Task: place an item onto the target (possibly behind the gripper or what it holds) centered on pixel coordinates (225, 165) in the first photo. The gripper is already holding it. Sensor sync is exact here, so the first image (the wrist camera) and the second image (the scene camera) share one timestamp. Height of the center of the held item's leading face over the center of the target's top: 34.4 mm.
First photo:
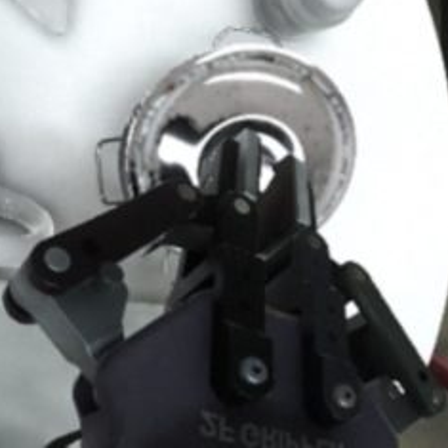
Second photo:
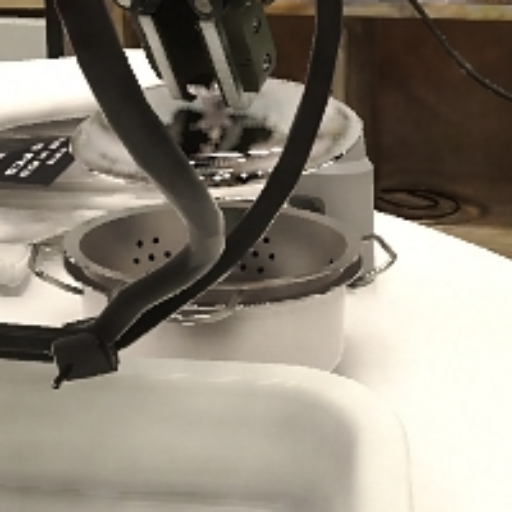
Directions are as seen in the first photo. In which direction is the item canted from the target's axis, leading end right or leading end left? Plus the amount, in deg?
4 deg right

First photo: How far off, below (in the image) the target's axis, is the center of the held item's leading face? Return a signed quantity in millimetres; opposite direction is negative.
-8.3

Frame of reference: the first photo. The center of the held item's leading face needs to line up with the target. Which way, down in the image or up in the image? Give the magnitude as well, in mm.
8.3 mm down

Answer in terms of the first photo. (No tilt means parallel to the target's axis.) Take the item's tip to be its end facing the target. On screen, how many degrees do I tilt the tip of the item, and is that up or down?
10°, down

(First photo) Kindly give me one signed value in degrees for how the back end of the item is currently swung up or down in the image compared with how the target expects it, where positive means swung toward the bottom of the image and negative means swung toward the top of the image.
+10°

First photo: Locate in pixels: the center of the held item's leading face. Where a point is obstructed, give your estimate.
[245, 160]

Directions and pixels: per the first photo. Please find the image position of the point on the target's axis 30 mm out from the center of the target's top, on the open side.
[241, 177]

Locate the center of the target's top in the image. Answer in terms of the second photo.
[214, 237]

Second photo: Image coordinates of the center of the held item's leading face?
[216, 132]

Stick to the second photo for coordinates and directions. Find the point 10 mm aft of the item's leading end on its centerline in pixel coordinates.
[214, 103]

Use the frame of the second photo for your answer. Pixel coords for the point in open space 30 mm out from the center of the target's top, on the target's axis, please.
[214, 149]

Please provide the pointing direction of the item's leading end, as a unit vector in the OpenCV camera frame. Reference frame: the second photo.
[0.04, 0.90, 0.44]

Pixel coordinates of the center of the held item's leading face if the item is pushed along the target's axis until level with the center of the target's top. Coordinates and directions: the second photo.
[216, 230]

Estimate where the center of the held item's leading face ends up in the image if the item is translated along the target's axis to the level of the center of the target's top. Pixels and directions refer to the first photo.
[226, 148]
